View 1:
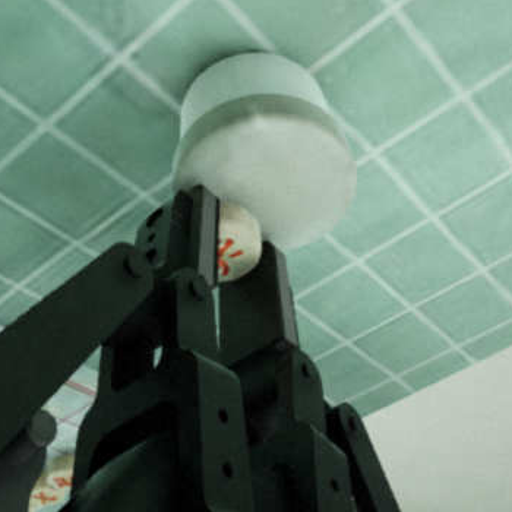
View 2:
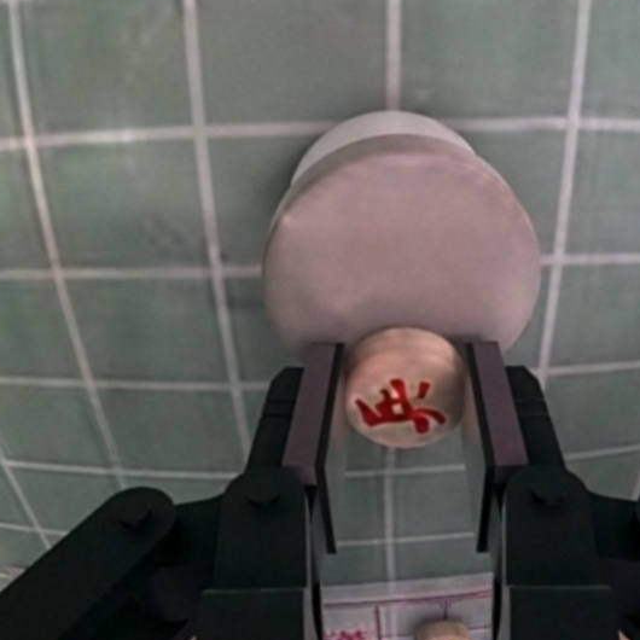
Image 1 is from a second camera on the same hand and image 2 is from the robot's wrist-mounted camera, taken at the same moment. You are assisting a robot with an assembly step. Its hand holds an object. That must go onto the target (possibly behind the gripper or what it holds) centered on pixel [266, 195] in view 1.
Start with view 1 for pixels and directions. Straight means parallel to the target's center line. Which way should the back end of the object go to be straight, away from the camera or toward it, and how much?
Away from the camera, 4 degrees.
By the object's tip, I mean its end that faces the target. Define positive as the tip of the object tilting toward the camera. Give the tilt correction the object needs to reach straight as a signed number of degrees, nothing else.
4
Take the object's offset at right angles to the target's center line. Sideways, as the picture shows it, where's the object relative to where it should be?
Too far left
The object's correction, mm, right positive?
15.3 mm
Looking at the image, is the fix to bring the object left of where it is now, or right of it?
The fix is to bring it right.
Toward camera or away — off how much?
11.3 mm away from the camera.
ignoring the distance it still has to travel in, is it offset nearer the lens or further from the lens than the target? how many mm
further from the lens, 11.3 mm
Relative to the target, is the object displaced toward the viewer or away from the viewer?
Away from the viewer
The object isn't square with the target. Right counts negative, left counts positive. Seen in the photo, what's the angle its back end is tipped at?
3°
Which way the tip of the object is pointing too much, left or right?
It points too much to the right.
